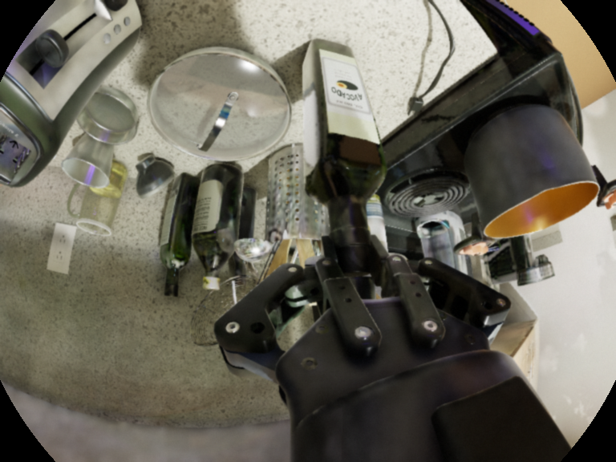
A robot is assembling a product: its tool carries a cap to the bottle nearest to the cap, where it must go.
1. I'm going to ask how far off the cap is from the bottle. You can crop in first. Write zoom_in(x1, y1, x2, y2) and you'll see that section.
zoom_in(310, 230, 410, 330)
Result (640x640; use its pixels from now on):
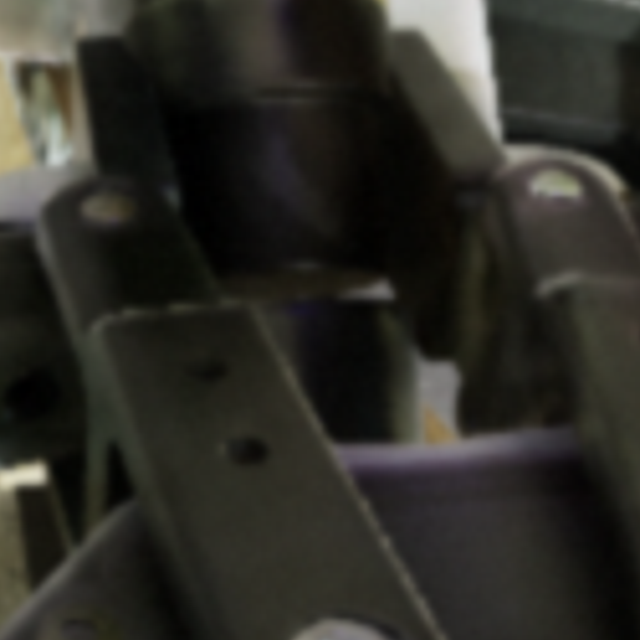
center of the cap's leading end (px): (273, 317)
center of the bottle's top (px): (273, 288)
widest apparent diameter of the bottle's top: 228 px
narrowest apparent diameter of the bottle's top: 34 px
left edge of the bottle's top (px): (157, 297)
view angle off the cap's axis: 83 degrees
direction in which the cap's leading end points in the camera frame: [-0.02, -0.94, 0.33]
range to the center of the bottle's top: 16.2 cm
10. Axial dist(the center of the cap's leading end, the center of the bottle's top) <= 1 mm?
no
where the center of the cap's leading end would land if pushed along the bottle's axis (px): (271, 286)
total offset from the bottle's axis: 1.6 mm
